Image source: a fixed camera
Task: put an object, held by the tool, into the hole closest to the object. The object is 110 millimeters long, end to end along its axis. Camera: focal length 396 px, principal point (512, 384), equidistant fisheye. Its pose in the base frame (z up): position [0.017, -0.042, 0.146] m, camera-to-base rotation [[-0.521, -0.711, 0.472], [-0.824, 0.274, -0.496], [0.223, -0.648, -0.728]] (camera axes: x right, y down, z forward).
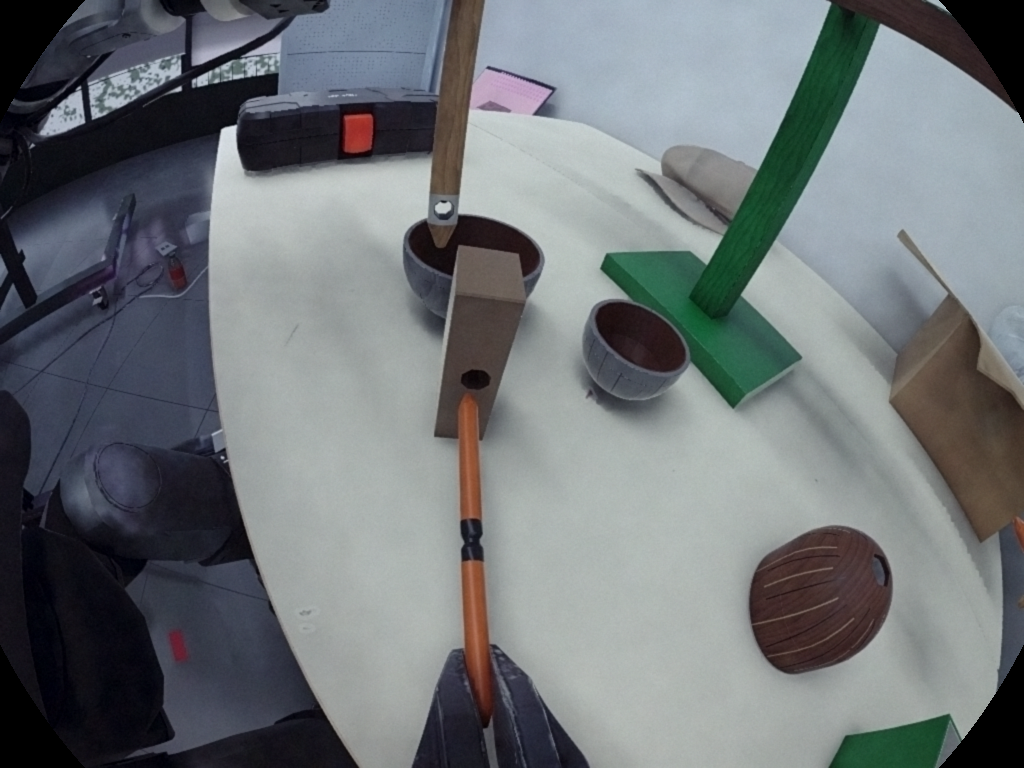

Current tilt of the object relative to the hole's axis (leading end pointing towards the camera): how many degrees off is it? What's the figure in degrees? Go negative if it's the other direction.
1
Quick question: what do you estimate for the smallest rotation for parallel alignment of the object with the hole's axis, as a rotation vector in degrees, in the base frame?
[1, 1, -1]
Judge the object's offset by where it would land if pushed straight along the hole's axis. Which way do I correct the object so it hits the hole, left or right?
right
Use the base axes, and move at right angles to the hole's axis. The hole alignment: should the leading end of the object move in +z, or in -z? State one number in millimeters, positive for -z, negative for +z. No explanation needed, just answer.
-5.9
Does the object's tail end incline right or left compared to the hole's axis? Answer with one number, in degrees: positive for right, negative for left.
0
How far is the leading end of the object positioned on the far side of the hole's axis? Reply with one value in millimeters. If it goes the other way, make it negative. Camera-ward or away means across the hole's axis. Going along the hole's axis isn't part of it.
5.5
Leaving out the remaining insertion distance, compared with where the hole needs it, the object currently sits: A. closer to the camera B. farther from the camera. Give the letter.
B
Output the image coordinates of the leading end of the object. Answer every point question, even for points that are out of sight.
(468, 395)
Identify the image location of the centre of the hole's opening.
(475, 379)
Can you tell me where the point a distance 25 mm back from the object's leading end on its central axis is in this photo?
(469, 454)
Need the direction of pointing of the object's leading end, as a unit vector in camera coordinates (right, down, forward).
[-0.08, -0.77, 0.63]
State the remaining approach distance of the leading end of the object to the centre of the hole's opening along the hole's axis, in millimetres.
2.6 mm
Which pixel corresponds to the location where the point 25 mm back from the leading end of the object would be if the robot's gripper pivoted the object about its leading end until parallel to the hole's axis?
(468, 453)
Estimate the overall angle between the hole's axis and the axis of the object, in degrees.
1
